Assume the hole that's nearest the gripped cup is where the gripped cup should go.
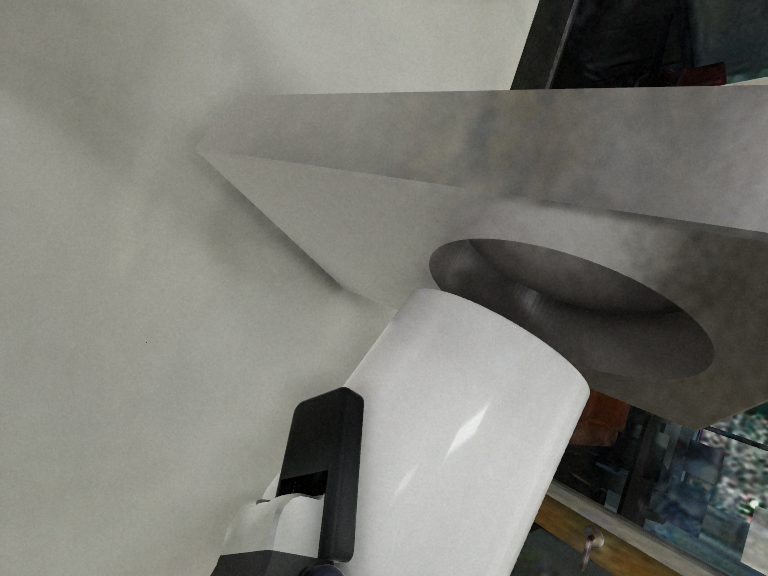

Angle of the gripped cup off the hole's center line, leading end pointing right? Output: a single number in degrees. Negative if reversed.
+5
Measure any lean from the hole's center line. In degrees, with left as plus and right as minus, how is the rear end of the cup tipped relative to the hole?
+5°
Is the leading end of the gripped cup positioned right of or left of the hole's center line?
left
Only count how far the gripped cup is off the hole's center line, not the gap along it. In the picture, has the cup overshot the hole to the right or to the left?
It has overshot to the left.
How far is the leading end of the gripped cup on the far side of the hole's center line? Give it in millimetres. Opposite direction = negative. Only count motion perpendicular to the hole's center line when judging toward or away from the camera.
+25.7
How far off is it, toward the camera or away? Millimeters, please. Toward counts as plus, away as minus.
-25.7 mm
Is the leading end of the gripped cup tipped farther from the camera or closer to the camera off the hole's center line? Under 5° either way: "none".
none
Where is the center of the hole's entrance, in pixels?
[543, 315]
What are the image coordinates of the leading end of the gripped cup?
[491, 342]
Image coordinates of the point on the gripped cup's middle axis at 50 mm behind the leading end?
[413, 472]
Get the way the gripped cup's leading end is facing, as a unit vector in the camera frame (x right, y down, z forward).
[0.56, -0.80, 0.20]
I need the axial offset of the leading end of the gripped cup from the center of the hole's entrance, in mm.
6.6 mm
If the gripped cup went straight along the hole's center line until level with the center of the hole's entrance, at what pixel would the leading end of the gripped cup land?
[498, 325]
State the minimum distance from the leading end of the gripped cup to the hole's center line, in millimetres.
27.8 mm
